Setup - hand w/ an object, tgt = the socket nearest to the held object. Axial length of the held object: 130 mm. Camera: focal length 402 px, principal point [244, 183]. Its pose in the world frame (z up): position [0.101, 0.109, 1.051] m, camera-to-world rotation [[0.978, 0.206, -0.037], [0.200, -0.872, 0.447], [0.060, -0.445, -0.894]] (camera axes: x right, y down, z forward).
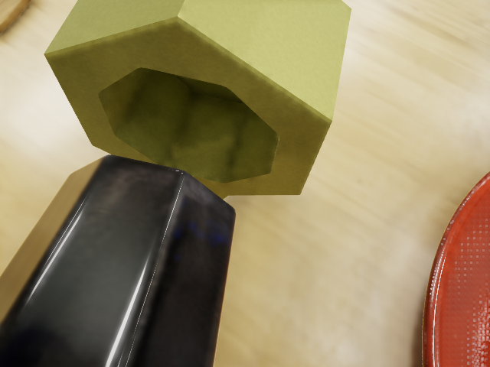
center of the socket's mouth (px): [189, 136]
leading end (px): [156, 207]
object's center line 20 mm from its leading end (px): [134, 266]
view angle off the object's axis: 63.6°
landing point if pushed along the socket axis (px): [181, 141]
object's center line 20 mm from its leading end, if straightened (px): [133, 268]
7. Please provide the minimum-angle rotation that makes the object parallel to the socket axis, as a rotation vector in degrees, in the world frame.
[7, 0, -2]
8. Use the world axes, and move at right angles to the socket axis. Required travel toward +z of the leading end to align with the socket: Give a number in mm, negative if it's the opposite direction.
5
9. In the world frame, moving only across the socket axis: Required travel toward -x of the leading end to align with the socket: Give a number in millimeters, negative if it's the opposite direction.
-3
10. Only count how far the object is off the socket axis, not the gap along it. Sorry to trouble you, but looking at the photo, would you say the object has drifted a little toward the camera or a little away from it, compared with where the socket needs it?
away
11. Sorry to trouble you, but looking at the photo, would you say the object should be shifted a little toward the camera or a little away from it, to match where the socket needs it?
toward
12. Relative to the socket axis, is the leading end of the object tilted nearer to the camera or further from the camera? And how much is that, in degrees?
6.8° further
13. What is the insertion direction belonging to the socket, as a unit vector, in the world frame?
[0.03, 1.00, 0.00]
